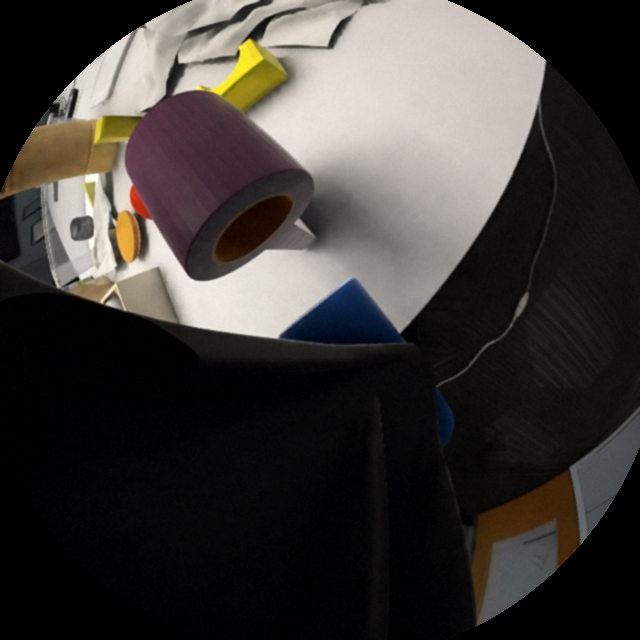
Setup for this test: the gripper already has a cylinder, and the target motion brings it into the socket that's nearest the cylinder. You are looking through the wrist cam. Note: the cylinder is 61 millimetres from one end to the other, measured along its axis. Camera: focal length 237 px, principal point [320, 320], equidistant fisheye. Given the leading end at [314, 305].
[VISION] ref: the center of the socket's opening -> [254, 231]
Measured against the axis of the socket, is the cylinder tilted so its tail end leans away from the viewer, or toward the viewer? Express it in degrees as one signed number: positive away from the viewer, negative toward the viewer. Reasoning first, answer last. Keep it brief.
If it were straight, the cylinder would be seen about 91° from end-on
It's seen about 92° from end-on
Its tail end leans 92 - 91 = 1° away from the viewer, so its leading end points toward the viewer
Answer: 1
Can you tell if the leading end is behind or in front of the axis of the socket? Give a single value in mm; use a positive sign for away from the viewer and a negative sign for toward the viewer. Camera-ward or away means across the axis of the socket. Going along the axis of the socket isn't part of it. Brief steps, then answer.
Leading end at [314, 305], socket at [254, 231]
Gap along the axis ≈ 31.2 mm
Pushed straight in, it lands at [251, 228]
Its miss has a component of 3.5 px toward the viewer
Scale that way ≈ 1.16 px/mm
Offset = 3.5 / 1.16 = 3.0 mm
Answer: -3.0
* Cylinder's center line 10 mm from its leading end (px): [335, 331]
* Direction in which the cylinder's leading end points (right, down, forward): [-0.63, -0.77, -0.09]
